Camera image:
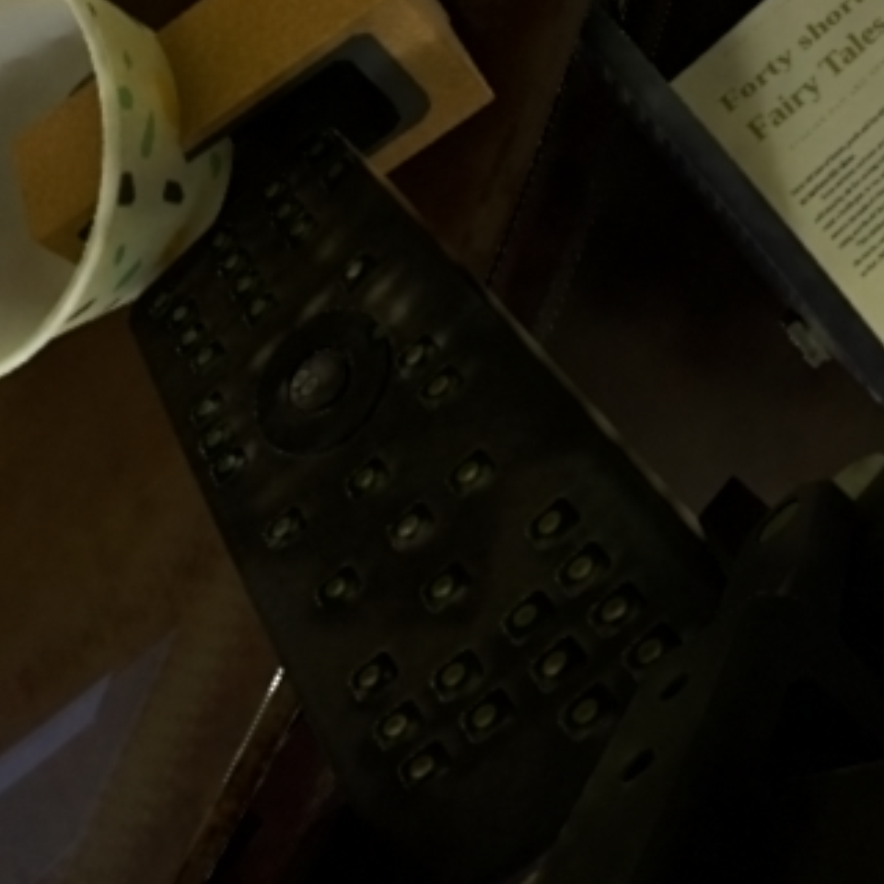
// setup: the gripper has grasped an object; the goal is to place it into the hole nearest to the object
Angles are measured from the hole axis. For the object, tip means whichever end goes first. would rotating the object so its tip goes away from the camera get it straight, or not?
no

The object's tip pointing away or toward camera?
away

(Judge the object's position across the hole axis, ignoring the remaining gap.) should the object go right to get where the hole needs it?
yes

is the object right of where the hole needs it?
no

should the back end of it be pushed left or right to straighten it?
left

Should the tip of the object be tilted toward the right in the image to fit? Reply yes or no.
yes

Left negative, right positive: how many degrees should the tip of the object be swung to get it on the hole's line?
7°

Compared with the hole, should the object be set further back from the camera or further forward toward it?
Further forward
